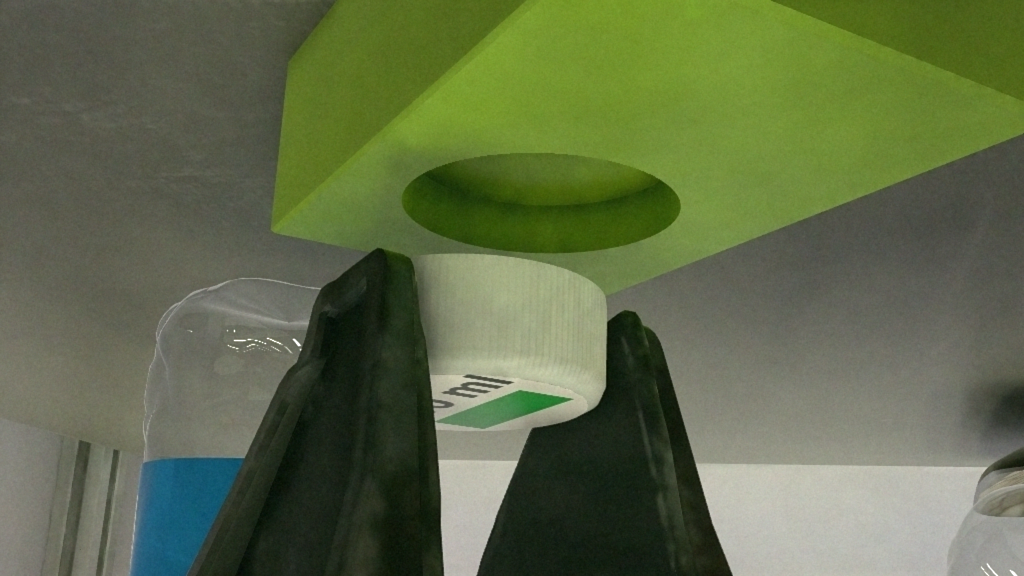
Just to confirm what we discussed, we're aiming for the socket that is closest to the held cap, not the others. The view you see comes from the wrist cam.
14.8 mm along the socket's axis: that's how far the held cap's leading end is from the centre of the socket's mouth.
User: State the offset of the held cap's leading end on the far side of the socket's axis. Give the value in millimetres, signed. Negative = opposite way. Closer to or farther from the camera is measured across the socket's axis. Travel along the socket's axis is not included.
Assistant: -6.8
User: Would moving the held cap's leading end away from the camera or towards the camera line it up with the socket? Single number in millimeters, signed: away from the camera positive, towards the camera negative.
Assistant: 6.8
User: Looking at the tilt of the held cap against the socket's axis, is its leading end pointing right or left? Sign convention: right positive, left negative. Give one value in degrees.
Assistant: -1
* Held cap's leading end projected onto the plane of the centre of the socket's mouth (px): (473, 186)
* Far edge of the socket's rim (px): (535, 253)
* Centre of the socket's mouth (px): (540, 209)
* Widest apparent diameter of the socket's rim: 277 px
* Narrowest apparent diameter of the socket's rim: 100 px
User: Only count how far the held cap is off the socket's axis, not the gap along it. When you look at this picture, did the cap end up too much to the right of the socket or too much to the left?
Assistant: left
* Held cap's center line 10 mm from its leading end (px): (465, 385)
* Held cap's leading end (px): (467, 303)
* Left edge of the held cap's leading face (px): (329, 301)
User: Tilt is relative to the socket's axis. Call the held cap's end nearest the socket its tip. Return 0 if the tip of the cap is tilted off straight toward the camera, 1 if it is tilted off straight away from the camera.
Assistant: 1
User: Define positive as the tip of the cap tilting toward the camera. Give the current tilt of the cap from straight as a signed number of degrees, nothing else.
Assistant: -3
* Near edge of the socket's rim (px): (547, 153)
